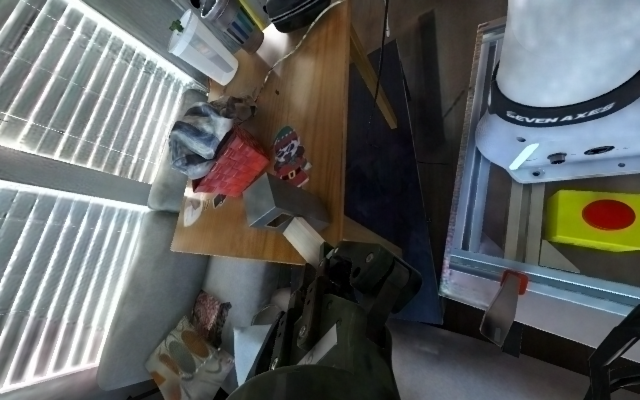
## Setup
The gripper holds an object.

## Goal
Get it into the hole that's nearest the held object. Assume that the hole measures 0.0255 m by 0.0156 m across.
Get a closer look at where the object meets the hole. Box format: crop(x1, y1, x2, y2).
crop(250, 190, 350, 290)
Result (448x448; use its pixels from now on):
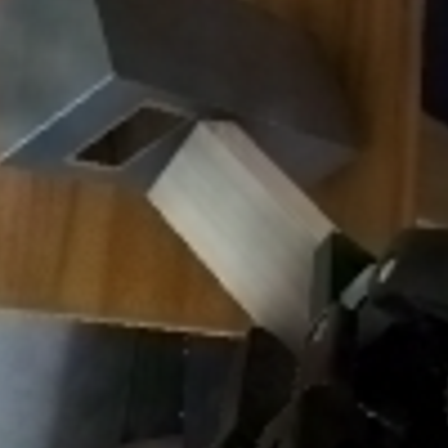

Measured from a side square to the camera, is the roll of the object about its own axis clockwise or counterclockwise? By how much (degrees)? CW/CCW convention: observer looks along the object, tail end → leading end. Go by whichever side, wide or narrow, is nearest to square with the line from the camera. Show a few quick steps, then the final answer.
Across its leading end, its midline runs from [162, 194] to [217, 119]
Square to the camera, that would run from [152, 191] to [226, 124]
So it's rolled about 25° counterclockwise
Answer: 25° counterclockwise

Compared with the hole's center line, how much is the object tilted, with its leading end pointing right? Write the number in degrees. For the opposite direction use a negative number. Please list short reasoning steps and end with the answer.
Leading end at [189, 157]
30 mm back along its center line: [267, 241]
If it were straight, that would be at [223, 269]
The difference has a component of 50.1 px right
At about 4.3 px/mm, that's 50.1 / 4.3 = 11.7 mm
Its tail end leans asin(11.7 / 30) = 23° that way, so its leading end points left
Answer: -23

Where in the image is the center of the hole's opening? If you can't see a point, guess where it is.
[130, 137]

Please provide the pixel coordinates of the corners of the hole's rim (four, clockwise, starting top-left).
[71, 158], [144, 105], [189, 117], [117, 167]

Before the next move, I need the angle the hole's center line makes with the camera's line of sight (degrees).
63

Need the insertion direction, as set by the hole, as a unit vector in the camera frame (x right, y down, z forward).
[-0.33, -0.81, 0.48]

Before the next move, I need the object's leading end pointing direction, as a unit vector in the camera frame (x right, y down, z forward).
[-0.67, -0.60, 0.43]

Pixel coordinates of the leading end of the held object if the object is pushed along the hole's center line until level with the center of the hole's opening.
[183, 136]

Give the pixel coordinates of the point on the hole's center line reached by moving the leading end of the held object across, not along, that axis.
[136, 160]
